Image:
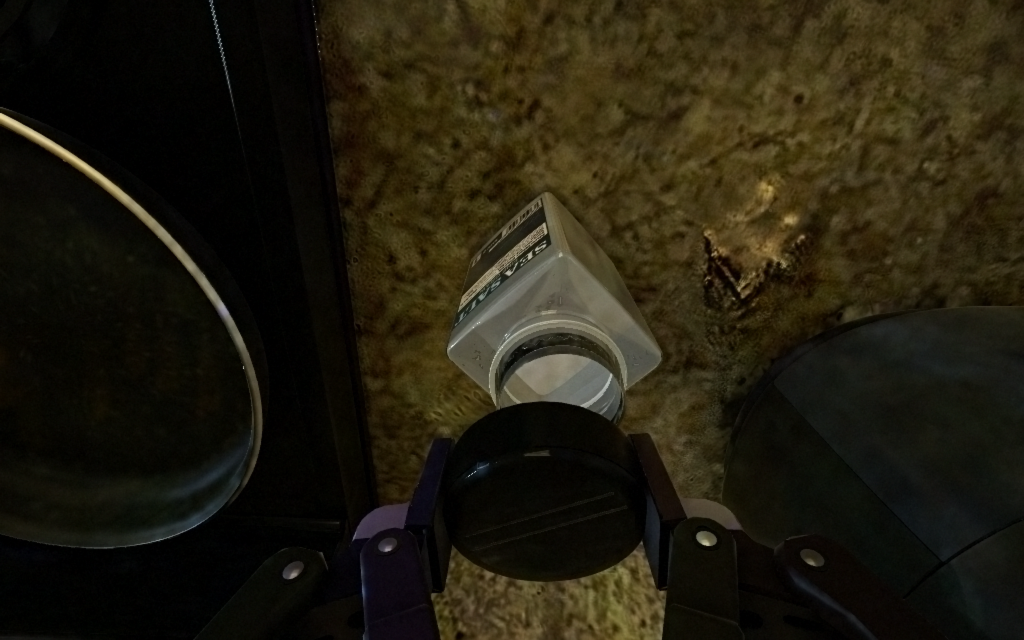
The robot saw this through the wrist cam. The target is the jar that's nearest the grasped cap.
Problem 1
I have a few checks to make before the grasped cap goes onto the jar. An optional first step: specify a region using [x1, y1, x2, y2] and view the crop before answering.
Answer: [360, 250, 730, 620]
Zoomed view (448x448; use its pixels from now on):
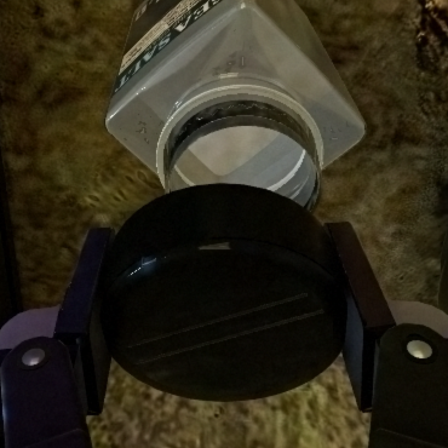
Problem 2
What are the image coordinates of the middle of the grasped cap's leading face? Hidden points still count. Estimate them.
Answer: [221, 264]
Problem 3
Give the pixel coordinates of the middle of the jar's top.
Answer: [243, 189]
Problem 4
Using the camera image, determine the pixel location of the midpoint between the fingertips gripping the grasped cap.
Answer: [220, 248]
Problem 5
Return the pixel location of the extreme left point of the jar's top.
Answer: [164, 196]
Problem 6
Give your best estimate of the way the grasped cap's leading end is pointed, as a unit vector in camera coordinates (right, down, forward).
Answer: [0.02, -0.53, 0.85]
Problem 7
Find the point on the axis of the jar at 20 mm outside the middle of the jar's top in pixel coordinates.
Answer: [249, 234]
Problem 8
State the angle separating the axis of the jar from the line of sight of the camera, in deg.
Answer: 38°
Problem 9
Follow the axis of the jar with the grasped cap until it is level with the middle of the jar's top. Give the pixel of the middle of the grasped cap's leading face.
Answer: [215, 179]
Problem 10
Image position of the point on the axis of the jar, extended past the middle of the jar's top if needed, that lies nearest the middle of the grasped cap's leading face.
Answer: [254, 277]
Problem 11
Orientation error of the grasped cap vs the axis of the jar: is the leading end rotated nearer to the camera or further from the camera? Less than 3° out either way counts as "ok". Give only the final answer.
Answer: Nearer
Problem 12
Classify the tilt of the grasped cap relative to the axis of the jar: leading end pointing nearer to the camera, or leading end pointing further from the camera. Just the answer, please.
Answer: Nearer
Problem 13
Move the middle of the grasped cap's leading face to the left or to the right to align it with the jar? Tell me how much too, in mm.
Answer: Right, 8 mm
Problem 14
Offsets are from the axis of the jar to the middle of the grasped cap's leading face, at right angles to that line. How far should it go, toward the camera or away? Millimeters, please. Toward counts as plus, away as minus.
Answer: -5 mm
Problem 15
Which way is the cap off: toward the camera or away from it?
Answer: Toward the camera, 5 mm.
